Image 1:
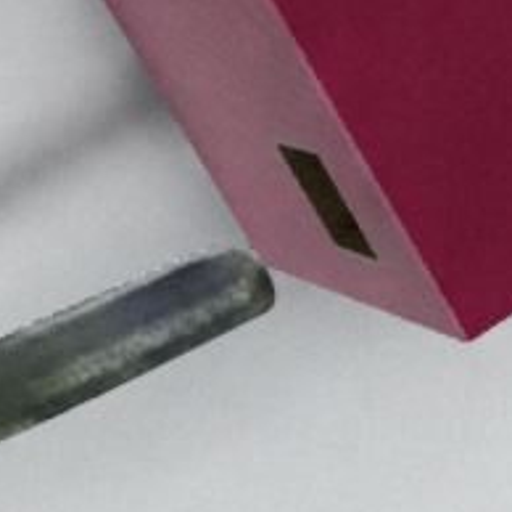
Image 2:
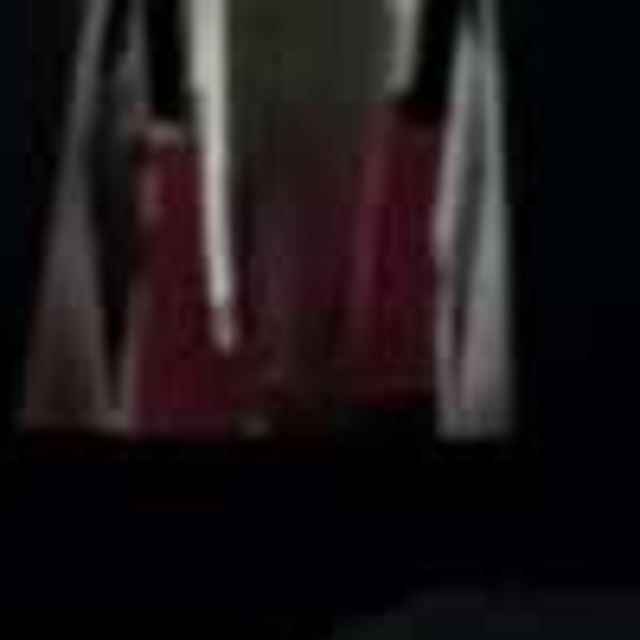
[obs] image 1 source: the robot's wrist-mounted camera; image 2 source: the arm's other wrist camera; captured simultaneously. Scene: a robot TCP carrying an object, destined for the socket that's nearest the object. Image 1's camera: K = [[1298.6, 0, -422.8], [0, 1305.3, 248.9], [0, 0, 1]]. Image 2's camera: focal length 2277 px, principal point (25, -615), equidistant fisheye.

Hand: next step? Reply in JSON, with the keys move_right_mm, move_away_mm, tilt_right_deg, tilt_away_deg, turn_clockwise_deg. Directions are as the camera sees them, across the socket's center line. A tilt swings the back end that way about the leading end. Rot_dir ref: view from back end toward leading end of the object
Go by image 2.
{"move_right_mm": 3.4, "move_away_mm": -3.5, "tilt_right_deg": -9, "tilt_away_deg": -3, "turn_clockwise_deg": 26}

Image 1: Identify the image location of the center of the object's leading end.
(260, 268)

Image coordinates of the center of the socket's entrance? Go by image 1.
(326, 201)

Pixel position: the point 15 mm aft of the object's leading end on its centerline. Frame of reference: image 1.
(145, 321)

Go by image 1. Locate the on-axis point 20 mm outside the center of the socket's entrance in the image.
(182, 296)

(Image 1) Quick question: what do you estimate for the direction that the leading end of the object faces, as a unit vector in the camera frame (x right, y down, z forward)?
[0.89, -0.44, -0.14]

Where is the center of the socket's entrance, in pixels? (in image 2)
(353, 445)

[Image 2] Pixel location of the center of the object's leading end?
(286, 370)

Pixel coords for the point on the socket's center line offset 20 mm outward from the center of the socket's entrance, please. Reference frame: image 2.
(327, 342)

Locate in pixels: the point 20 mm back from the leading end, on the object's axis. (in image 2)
(293, 232)

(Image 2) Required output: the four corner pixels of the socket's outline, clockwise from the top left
(250, 404), (454, 387), (460, 487), (251, 504)

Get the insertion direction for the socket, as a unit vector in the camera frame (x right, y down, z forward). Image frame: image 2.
[0.21, 0.74, 0.64]

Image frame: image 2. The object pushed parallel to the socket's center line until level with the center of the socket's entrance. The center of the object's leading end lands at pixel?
(301, 417)

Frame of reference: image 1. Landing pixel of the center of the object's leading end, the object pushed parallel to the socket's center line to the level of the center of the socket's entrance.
(328, 223)

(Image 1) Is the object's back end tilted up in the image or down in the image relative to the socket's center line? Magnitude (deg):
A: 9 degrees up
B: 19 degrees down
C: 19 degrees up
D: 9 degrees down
A
